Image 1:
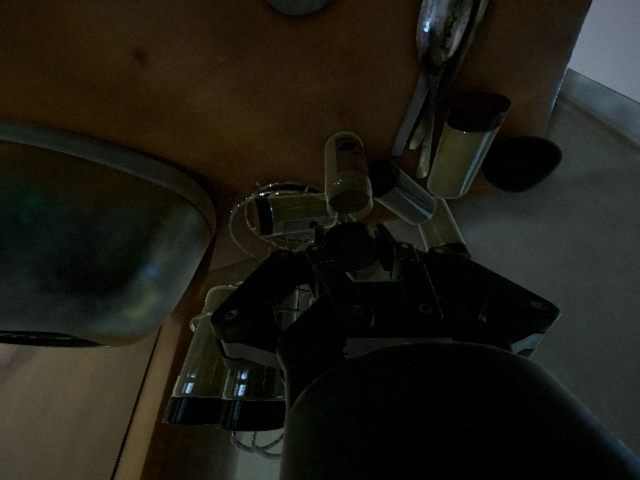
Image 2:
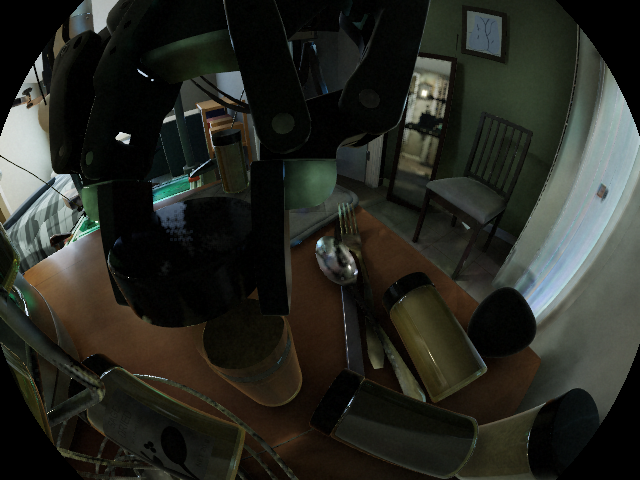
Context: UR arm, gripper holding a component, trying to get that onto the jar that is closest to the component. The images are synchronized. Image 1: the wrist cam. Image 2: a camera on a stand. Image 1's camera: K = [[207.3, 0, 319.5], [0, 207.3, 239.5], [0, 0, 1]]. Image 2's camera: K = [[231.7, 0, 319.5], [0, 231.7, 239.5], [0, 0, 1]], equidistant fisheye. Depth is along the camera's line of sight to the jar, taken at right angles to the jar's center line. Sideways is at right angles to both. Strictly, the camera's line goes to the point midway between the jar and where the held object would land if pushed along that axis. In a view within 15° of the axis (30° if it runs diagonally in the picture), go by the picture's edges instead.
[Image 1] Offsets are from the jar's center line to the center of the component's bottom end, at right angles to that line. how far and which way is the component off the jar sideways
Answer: 3.0 mm left
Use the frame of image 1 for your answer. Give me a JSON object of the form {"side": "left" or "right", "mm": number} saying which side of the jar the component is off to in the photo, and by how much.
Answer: {"side": "left", "mm": 3.0}
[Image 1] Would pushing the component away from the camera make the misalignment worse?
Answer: Yes
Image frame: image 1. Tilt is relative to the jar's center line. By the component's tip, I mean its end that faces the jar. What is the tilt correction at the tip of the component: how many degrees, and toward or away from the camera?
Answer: 10° toward the camera
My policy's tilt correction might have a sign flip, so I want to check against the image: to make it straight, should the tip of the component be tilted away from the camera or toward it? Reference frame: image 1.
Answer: The tip should be tilted toward the camera.
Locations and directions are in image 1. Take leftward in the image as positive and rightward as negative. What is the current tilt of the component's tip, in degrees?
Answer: 3°
